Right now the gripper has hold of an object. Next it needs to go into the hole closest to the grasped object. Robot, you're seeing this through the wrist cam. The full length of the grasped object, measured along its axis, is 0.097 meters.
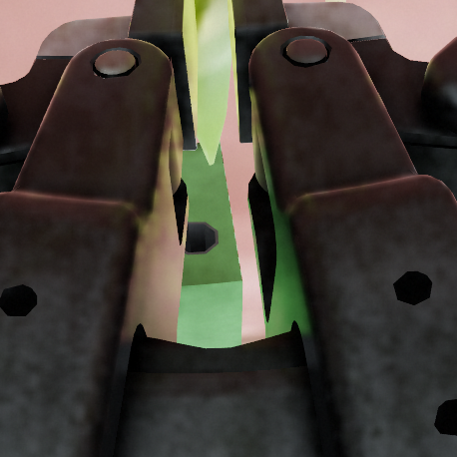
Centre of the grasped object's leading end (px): (211,164)
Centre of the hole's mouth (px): (195,237)
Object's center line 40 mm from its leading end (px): (206,17)
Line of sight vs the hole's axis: 38°
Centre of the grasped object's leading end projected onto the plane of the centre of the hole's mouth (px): (215,252)
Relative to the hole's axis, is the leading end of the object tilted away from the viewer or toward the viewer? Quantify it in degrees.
Away, 2°
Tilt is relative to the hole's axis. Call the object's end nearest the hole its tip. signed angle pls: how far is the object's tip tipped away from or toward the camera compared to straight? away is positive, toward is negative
+2°
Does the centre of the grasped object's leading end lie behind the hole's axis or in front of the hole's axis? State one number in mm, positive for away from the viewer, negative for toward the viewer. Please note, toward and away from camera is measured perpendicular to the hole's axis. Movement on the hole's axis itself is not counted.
-6
